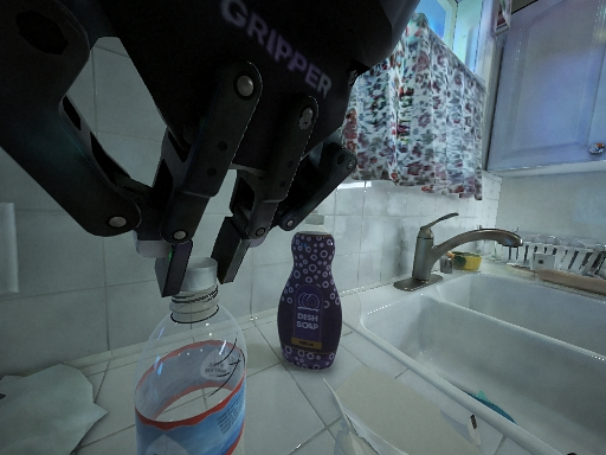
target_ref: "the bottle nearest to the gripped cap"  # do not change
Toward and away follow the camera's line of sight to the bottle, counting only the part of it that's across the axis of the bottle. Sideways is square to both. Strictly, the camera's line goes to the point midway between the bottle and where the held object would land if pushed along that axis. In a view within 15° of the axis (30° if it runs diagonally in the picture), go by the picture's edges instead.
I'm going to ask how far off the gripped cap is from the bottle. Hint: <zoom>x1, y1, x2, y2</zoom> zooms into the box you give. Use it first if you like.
<zoom>130, 220, 250, 340</zoom>
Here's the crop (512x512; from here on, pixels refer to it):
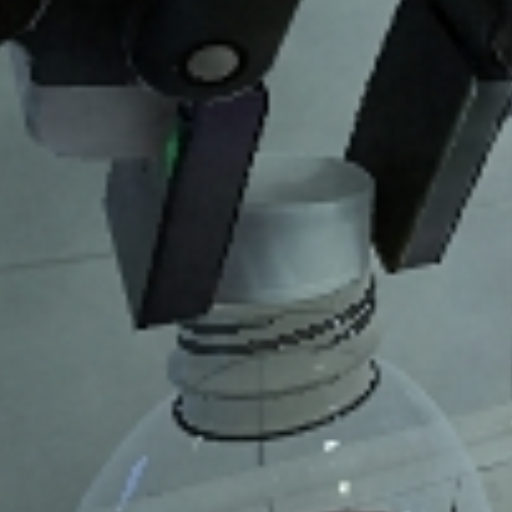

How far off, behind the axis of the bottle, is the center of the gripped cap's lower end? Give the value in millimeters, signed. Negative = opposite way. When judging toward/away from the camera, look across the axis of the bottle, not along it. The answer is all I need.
-3.5

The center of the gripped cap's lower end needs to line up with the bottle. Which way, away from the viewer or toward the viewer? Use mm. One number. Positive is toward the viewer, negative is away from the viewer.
-3.5

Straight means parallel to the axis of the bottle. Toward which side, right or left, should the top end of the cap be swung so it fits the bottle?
left

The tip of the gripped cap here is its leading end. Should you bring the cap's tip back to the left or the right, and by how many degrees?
The right, 4°

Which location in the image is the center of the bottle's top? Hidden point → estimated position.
(280, 275)

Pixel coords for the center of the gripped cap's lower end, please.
(269, 265)

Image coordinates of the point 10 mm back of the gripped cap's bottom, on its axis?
(274, 195)

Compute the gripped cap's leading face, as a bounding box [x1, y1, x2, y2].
[157, 231, 369, 306]

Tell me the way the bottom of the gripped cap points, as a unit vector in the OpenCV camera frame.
[-0.13, 0.98, 0.11]

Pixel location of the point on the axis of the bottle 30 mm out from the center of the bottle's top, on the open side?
(278, 68)

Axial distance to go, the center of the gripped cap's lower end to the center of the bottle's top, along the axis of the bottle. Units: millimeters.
3.0 mm

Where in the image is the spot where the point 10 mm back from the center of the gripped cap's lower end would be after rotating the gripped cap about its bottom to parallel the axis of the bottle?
(268, 194)

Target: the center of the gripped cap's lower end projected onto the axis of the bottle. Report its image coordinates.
(279, 255)

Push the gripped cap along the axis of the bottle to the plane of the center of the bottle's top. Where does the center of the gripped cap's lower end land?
(269, 286)
